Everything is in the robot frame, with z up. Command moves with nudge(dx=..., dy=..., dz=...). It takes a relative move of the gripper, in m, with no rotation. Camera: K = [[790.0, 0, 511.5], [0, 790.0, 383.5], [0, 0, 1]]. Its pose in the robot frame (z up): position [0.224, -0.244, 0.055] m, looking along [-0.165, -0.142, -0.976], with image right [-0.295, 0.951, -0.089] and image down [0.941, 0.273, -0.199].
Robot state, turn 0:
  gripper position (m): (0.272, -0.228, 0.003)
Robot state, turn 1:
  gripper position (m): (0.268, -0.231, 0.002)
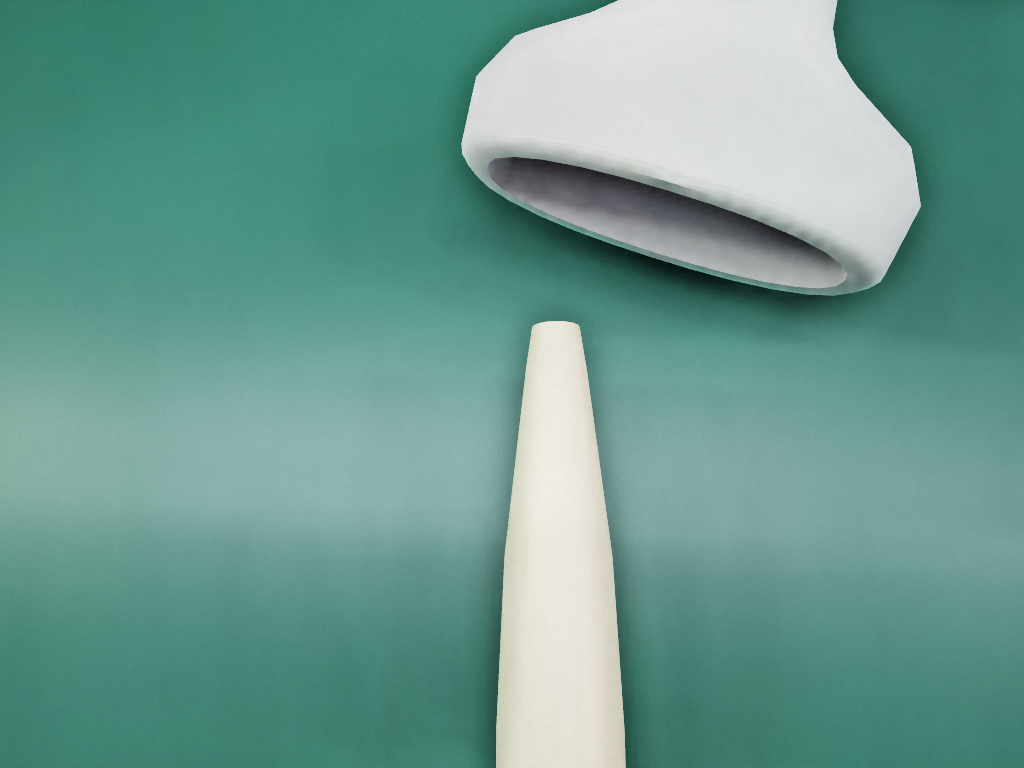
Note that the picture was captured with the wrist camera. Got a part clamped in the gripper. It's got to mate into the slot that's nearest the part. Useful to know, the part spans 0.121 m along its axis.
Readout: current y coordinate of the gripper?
-0.231

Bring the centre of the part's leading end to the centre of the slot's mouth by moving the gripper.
nudge(dx=-0.008, dy=0.004, dz=-0.001)

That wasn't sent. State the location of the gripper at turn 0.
(0.272, -0.228, 0.003)
